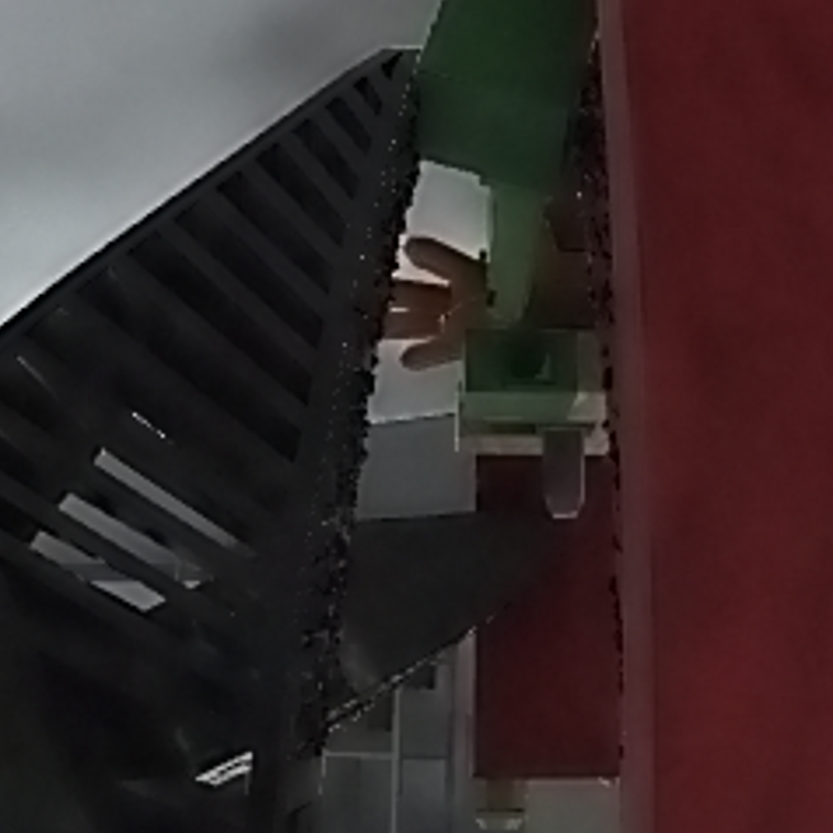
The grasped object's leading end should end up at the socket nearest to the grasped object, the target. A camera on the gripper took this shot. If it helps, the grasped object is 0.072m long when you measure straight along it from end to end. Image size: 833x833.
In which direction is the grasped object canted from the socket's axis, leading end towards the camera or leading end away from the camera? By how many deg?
towards, 5°
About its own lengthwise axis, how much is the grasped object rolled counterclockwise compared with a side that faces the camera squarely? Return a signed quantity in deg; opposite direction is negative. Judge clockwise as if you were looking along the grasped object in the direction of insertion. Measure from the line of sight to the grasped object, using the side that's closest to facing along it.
-10
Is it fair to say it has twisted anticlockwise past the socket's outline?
No
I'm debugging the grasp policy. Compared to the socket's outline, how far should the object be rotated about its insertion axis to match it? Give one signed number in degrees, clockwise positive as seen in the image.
-17°
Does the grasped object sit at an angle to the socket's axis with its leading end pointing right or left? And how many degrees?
right, 1°
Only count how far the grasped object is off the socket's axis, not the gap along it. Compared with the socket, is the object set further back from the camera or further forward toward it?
Further back
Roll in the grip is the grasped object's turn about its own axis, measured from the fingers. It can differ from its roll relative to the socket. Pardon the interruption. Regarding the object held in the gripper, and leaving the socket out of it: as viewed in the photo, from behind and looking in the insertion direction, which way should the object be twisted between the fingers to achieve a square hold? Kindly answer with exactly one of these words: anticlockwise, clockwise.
anticlockwise
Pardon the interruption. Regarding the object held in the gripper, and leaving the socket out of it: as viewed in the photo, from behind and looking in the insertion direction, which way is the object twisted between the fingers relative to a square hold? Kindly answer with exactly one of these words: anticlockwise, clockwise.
clockwise
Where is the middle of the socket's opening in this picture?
(529, 361)
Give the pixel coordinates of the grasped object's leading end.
(505, 316)
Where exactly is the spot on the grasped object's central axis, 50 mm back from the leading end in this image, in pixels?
(534, 86)
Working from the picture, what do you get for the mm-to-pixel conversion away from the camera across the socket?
7.1
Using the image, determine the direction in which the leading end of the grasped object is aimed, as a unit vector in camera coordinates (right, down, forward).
[0.01, 0.52, 0.85]
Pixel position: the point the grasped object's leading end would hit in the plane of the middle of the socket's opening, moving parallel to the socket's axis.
(504, 322)
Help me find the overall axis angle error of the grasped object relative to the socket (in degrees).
5°
